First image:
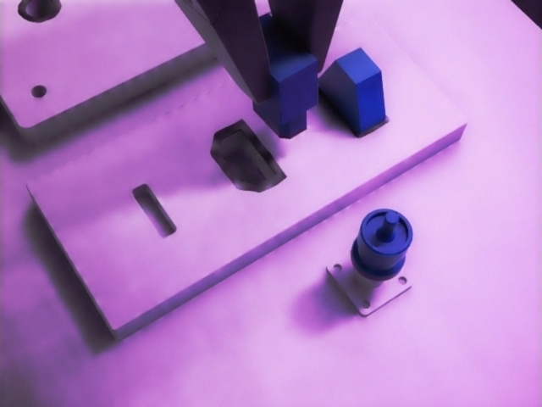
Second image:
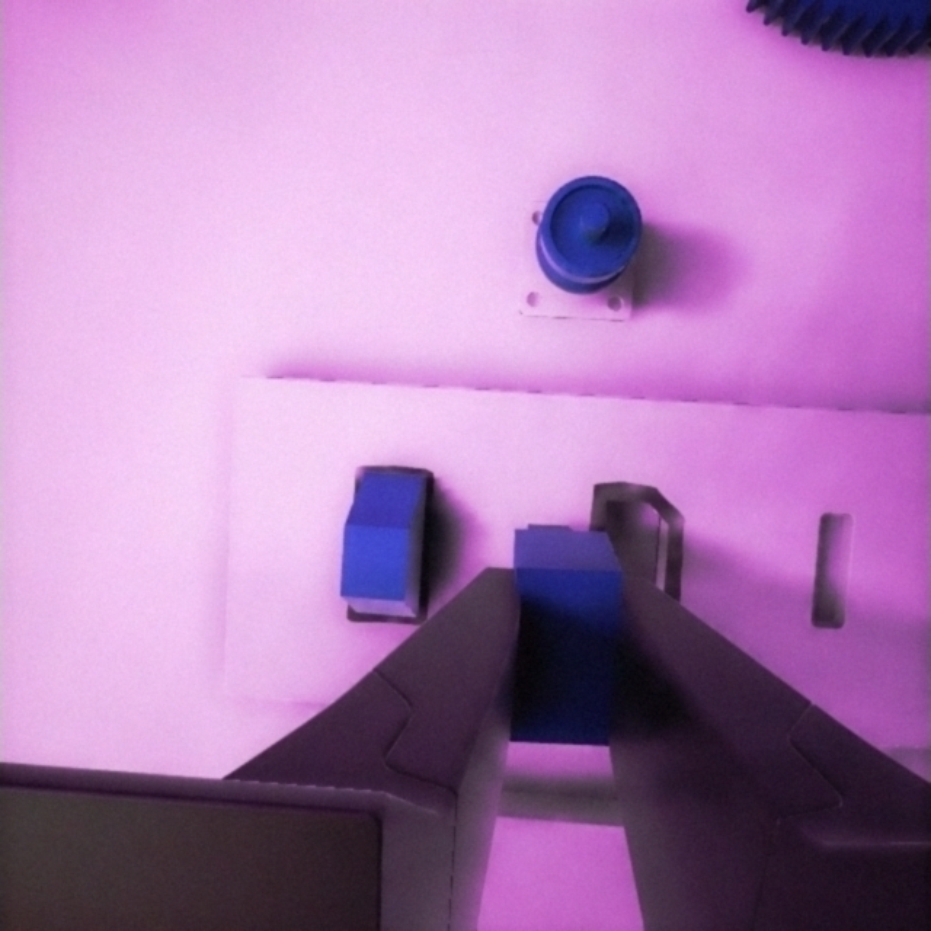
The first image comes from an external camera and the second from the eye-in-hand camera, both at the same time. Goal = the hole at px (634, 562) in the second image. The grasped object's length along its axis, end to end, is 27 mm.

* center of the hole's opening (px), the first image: [244, 158]
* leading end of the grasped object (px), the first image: [277, 117]
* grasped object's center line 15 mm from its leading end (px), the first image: [275, 79]
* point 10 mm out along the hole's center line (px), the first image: [244, 138]
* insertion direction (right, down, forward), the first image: [-0.04, 0.48, 0.88]
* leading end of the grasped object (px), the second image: [552, 581]
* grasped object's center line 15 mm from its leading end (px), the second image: [558, 620]
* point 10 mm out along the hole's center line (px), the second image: [643, 575]
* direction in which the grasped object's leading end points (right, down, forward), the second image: [0.04, -0.20, 0.98]
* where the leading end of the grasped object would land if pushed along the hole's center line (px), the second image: [550, 570]
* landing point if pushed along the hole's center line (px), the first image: [276, 133]
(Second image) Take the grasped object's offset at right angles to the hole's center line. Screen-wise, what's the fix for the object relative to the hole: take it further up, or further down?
Take it further up on the screen.
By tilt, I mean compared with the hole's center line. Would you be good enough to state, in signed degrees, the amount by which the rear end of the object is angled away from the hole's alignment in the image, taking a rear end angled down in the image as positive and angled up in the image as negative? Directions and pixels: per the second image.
+7°
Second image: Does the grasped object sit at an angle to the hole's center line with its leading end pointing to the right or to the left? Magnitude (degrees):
1 deg left
